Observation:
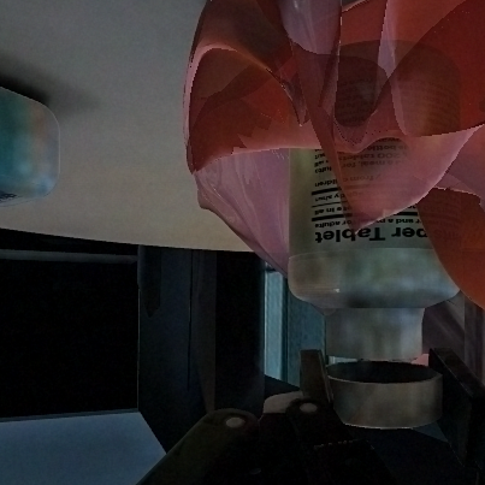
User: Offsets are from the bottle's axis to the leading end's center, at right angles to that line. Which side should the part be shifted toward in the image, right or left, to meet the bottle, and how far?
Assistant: Left, 2 mm
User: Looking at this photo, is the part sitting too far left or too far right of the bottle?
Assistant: It's sitting too far right.
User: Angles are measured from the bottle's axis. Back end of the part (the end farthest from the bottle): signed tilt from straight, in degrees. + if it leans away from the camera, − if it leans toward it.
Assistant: 4°
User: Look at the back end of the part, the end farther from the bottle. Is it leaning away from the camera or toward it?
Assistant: Away
